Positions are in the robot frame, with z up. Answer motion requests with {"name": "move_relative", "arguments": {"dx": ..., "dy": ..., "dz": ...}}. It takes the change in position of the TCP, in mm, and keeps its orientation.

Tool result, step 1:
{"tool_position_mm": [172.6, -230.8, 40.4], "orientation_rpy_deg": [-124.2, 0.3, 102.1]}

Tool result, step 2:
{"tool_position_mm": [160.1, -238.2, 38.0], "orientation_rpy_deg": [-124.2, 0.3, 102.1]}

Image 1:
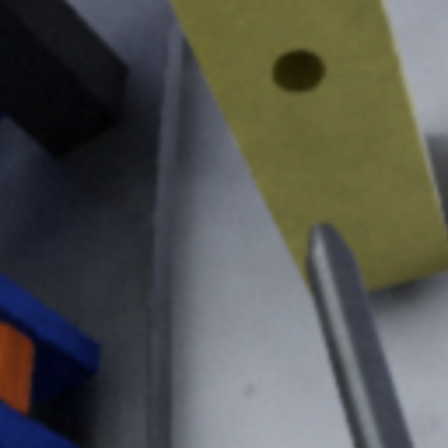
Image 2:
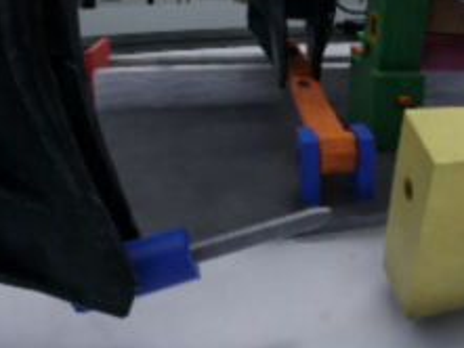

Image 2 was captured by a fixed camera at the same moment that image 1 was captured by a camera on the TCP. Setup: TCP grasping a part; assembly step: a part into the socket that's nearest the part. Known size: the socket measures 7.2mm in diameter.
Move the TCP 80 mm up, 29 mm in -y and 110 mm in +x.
{"name": "move_relative", "arguments": {"dx": 110.0, "dy": -29.0, "dz": 80.0}}

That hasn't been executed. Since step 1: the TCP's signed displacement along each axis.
[-12.5, -7.4, -2.4]

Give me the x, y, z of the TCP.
[160.1, -238.2, 38.0]
